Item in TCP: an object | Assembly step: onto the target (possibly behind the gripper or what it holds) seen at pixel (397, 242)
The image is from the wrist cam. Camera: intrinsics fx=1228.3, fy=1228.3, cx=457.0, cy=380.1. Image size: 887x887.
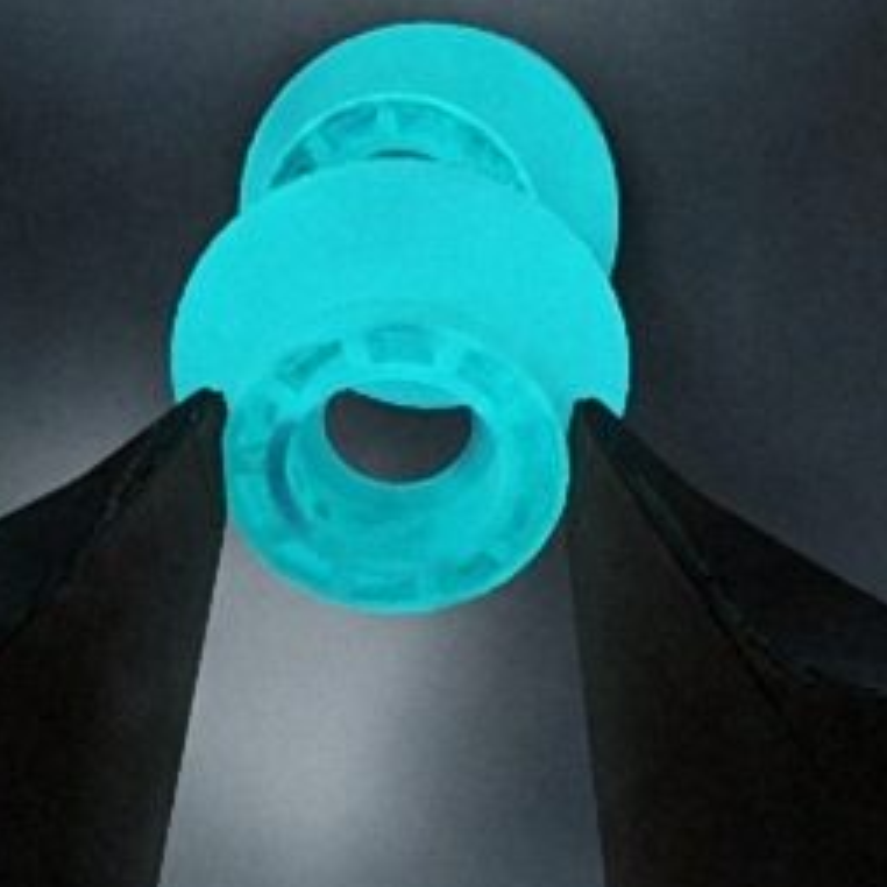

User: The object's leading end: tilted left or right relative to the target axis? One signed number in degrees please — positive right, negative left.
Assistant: -8.3
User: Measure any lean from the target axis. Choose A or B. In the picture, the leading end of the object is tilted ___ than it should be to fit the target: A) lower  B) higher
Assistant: B
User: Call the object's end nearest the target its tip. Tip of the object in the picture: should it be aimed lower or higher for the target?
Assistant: lower
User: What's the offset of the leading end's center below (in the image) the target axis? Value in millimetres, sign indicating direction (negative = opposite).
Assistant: 17.0
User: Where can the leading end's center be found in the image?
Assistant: (401, 375)
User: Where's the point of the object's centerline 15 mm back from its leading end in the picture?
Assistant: (397, 431)
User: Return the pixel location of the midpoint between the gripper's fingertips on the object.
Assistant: (397, 381)
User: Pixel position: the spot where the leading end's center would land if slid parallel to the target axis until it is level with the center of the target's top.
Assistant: (416, 356)
